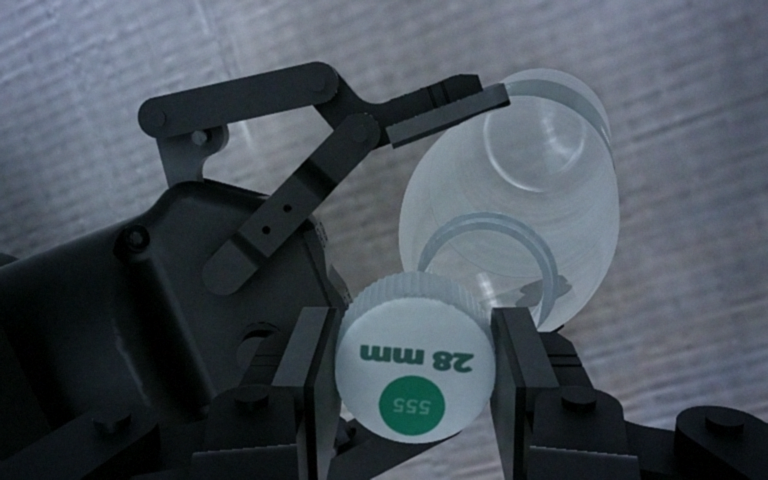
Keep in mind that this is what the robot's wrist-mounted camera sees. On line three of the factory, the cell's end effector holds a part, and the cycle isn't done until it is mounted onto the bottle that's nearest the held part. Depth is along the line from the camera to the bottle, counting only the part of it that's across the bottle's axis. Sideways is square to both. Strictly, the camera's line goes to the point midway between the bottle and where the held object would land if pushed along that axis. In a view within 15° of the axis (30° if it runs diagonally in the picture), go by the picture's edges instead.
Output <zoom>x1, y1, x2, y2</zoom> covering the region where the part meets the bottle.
<zoom>250, 110, 620, 480</zoom>
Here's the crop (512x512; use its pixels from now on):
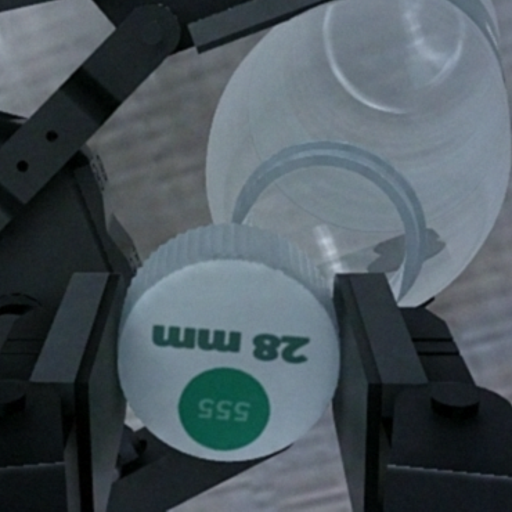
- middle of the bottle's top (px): (314, 270)
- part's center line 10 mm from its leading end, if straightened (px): (213, 351)
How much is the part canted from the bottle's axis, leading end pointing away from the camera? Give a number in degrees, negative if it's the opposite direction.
5
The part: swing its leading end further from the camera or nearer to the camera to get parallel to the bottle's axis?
nearer
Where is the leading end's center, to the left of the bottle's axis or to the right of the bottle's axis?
left
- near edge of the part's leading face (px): (269, 229)
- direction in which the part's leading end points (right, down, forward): [0.03, -0.26, 0.96]
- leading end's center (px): (228, 323)
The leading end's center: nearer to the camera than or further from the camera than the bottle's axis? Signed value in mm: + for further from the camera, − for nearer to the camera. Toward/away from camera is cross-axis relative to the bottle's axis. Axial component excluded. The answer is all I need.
8.7
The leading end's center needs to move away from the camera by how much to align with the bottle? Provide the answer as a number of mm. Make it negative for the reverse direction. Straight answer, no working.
-8.7
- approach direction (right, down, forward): [0.24, -0.27, 0.93]
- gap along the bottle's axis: 11.3 mm
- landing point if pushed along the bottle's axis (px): (243, 295)
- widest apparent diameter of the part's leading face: 214 px
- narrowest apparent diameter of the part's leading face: 198 px
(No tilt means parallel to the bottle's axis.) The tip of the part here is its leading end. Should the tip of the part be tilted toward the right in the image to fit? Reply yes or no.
yes
